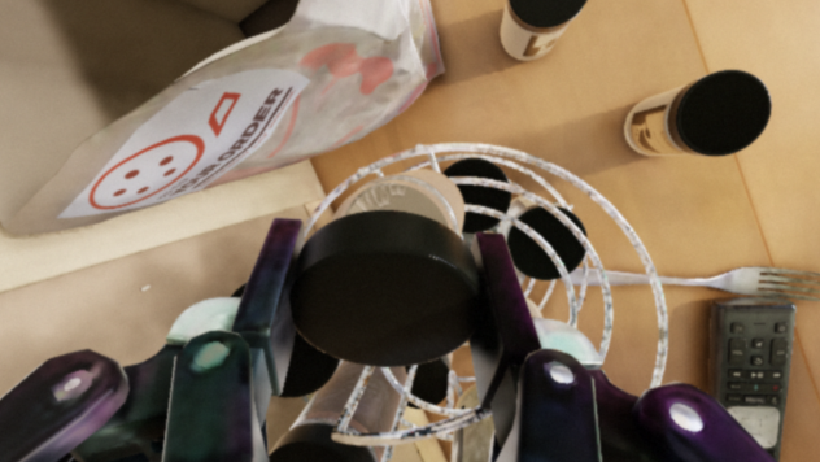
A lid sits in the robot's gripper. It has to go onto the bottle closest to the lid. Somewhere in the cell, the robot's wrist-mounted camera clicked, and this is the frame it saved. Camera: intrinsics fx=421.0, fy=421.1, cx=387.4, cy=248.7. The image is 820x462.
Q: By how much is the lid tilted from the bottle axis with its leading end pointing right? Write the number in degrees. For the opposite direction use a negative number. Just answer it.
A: -8.3
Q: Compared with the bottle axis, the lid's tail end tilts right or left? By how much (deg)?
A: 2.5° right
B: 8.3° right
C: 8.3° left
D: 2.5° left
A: B
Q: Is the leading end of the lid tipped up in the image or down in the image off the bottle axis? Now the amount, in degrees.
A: up, 32.1°
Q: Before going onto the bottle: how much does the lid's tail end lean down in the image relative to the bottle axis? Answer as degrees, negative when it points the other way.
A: 32.1
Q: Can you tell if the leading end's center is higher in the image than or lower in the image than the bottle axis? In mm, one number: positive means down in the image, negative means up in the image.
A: 3
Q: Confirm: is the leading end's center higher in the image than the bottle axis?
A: no
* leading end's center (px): [386, 278]
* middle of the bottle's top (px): [395, 239]
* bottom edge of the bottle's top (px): [394, 291]
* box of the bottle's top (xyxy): [343, 184, 449, 291]
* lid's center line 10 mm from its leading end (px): [385, 310]
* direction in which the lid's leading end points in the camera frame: [0.02, -0.70, 0.72]
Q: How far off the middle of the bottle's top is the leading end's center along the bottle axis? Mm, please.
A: Can't tell exactly when looking along the axis: roughly 31 to 46 mm. A look from the side would help.
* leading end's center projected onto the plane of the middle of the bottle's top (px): [408, 248]
